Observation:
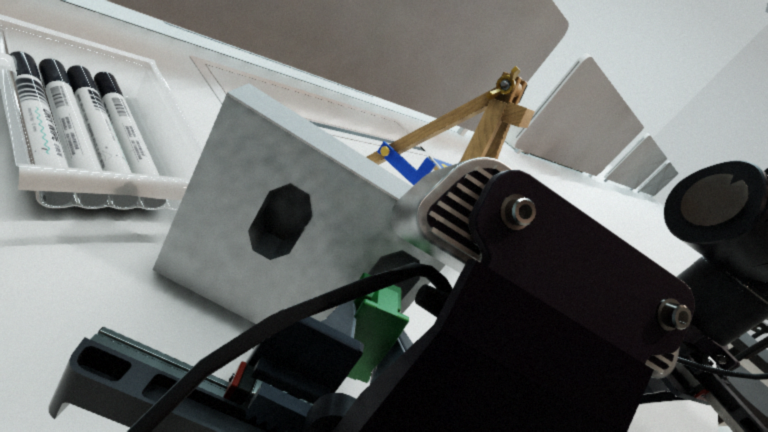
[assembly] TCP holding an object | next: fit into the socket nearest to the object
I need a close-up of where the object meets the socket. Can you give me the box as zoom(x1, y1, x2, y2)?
zoom(270, 210, 440, 380)
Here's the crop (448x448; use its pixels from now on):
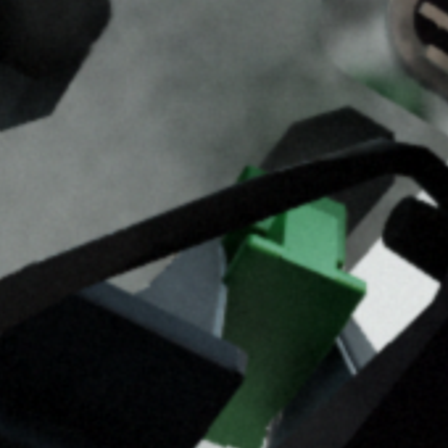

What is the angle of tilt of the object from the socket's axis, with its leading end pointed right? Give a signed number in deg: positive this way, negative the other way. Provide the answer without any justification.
-2

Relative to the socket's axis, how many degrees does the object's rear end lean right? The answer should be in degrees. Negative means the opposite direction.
+2

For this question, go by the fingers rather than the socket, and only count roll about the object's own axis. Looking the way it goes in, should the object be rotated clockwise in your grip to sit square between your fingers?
Yes

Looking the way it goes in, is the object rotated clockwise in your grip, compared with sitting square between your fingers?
No

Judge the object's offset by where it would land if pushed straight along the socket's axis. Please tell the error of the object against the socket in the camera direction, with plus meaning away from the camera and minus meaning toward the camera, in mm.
+7.0 mm

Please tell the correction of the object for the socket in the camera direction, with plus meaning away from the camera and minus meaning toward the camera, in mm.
-7.0 mm

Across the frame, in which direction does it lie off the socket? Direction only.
left

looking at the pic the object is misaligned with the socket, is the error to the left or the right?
to the left
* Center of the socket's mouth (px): (307, 197)
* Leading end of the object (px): (267, 233)
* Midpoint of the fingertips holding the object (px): (254, 276)
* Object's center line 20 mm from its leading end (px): (259, 302)
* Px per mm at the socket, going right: 5.0
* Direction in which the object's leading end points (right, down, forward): [0.05, -0.44, 0.89]
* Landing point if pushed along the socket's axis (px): (270, 219)
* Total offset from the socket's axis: 9.6 mm
